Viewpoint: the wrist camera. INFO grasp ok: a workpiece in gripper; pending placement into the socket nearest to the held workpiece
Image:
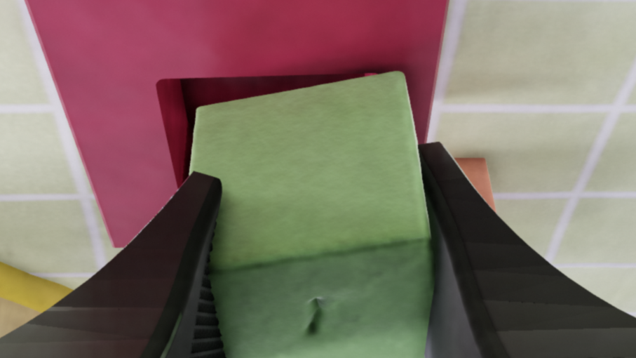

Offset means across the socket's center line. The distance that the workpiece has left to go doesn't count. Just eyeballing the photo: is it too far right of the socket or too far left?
It's too far right.
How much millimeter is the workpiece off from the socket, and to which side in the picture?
8.6 mm to the right
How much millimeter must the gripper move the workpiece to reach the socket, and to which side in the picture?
8.6 mm to the left
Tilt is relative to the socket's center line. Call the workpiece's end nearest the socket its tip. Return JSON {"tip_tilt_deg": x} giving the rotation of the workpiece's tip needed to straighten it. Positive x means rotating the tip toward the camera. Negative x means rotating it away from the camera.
{"tip_tilt_deg": 5}
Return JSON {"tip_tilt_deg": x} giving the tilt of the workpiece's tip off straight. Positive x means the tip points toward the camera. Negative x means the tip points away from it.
{"tip_tilt_deg": -5}
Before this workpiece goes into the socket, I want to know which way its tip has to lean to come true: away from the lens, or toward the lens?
Toward the lens
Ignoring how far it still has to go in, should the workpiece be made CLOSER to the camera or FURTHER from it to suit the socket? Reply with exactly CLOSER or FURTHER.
FURTHER
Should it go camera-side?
No.
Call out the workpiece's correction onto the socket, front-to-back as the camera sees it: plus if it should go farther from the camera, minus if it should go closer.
+5.5 mm
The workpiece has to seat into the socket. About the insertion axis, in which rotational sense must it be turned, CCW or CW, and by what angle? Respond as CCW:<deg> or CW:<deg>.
CW:12
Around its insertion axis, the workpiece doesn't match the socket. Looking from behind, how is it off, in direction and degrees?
Counter-clockwise by 12°
